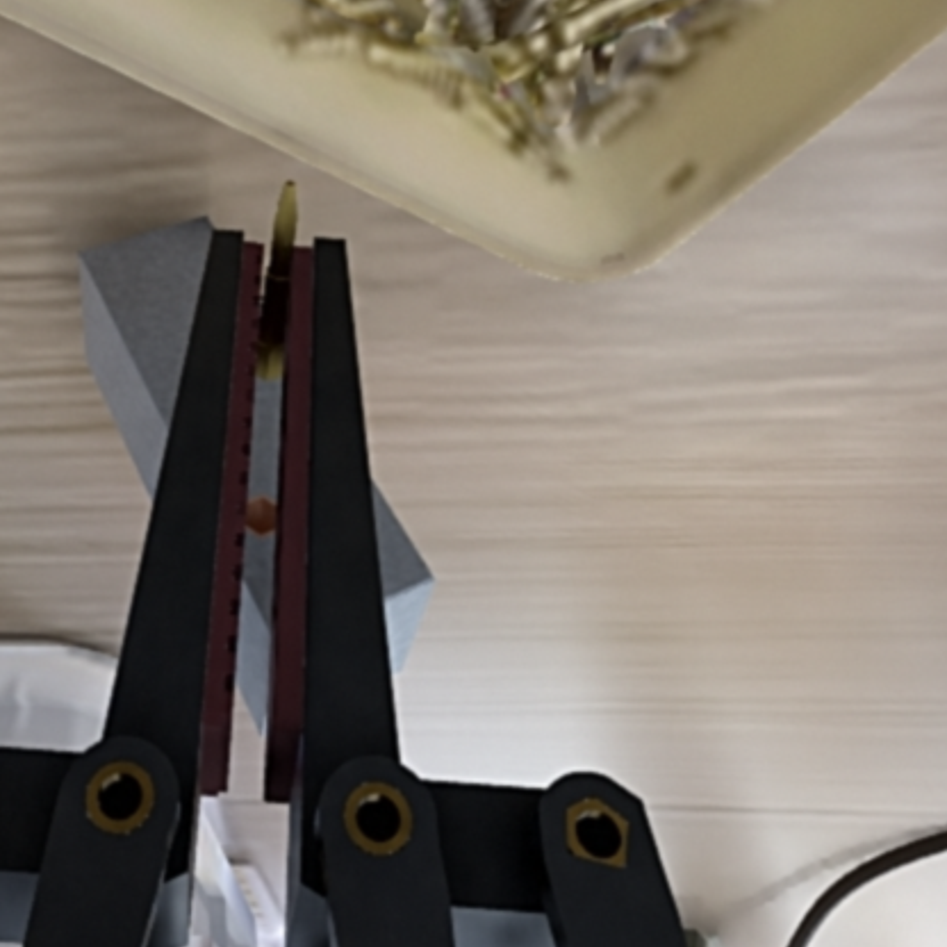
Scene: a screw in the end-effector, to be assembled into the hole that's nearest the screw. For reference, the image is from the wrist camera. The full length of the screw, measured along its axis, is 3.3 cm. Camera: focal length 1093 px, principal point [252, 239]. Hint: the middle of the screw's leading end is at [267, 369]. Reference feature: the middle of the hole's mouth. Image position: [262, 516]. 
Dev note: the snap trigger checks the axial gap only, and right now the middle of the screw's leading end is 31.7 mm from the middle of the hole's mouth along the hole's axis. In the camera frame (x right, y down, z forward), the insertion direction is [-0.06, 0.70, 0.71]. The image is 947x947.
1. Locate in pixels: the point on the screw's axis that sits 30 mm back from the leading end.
[288, 201]
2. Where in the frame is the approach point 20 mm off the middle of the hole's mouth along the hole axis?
[270, 451]
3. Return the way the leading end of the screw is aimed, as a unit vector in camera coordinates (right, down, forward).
[-0.09, 0.87, 0.49]
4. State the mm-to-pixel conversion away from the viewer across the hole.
5.1
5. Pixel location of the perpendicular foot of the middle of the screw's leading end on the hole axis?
[276, 408]
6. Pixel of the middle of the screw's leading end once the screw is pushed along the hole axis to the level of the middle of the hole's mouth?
[254, 478]
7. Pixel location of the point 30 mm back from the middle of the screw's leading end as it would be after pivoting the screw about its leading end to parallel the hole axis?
[283, 235]
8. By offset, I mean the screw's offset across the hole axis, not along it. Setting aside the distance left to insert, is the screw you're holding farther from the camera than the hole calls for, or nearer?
Farther
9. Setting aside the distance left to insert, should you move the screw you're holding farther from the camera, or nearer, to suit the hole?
Nearer
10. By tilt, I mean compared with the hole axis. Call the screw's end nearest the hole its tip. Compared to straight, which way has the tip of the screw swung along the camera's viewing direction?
Toward the camera
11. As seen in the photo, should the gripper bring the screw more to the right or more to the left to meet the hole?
It should bring it more to the right.
